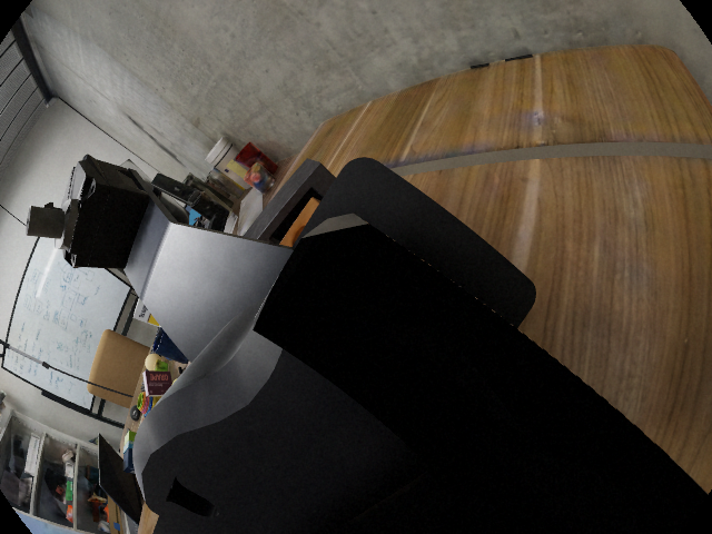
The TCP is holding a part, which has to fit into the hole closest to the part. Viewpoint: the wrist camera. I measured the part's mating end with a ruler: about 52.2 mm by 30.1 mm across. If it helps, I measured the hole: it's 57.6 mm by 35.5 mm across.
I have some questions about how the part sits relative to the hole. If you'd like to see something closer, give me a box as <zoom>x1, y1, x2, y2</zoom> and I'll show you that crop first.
<zoom>200, 150, 350, 300</zoom>
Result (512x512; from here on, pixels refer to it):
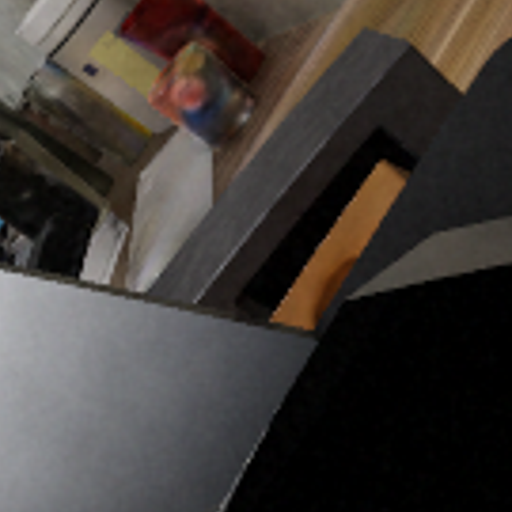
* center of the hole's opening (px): (358, 251)
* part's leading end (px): (370, 265)
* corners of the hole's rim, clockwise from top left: (384, 117), (479, 203), (336, 375), (231, 303)
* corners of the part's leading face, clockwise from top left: (385, 150), (474, 209), (358, 370), (264, 324)
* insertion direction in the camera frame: [-0.47, -0.44, 0.77]
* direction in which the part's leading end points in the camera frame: [-0.44, -0.52, 0.73]
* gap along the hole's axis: 3 mm
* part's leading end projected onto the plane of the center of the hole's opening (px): (366, 262)

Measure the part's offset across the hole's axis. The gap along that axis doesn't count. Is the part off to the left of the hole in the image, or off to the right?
It's off to the right.

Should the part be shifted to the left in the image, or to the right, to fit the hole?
It should be shifted to the left.

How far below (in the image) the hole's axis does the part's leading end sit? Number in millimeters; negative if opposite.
3

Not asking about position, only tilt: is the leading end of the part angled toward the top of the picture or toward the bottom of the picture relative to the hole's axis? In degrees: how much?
5° up

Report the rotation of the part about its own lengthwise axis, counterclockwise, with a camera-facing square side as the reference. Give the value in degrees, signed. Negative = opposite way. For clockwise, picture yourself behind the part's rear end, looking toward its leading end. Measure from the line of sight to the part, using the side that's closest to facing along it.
21

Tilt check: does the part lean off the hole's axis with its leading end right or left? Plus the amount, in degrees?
2° right

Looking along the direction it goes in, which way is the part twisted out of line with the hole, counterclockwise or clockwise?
It's twisted 8° counterclockwise out of line.
